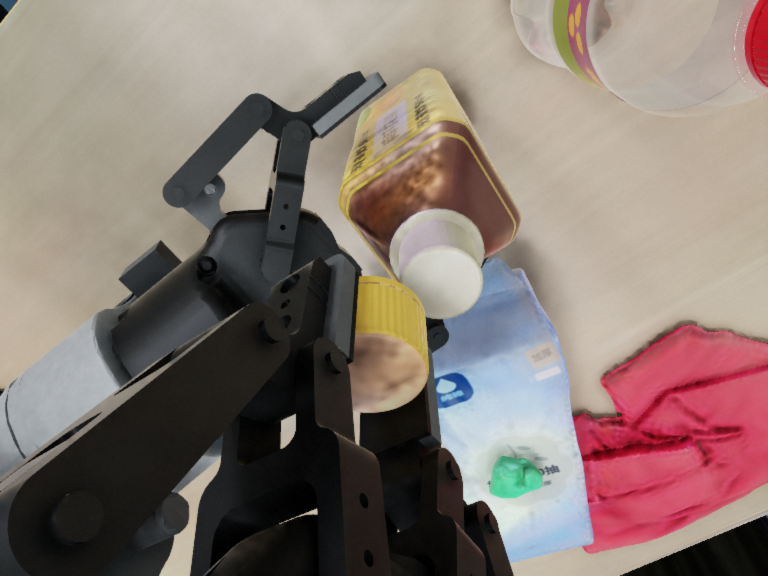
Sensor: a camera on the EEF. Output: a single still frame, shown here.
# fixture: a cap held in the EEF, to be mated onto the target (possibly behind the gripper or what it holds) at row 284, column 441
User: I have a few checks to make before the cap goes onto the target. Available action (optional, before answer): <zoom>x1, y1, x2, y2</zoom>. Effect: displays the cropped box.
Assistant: <zoom>210, 130, 580, 500</zoom>
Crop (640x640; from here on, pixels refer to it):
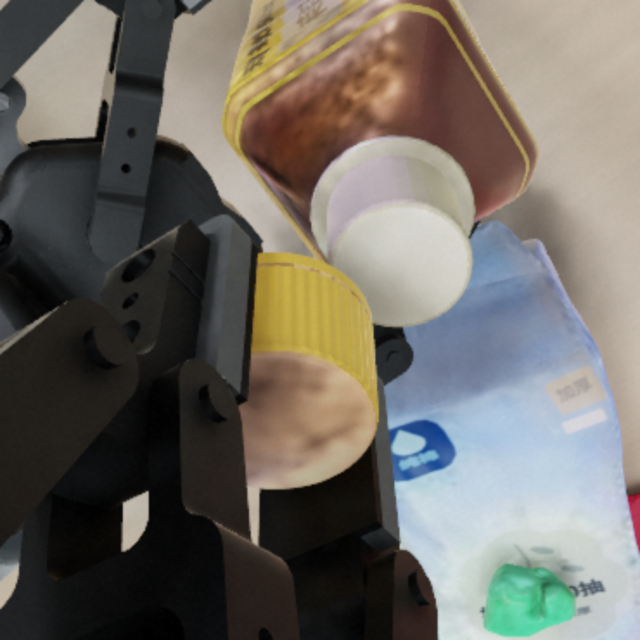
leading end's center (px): [276, 327]
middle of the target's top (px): [400, 267]
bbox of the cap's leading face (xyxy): [181, 251, 371, 393]
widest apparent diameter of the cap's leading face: 191 px
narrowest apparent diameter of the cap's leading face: 142 px
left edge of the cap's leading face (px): [181, 331]
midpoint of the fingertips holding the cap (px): [259, 347]
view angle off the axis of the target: 29°
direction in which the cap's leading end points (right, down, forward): [0.00, -0.62, 0.78]
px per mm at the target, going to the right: 5.7
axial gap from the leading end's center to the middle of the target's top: 10.9 mm
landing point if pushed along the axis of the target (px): [279, 294]

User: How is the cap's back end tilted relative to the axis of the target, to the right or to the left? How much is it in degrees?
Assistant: right, 1°

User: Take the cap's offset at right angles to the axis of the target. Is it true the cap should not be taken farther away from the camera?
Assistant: Yes

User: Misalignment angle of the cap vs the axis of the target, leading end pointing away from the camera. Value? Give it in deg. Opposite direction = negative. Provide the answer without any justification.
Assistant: -10

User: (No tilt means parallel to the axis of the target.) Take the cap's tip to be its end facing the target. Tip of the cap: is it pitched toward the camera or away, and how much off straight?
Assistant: Toward, 10°
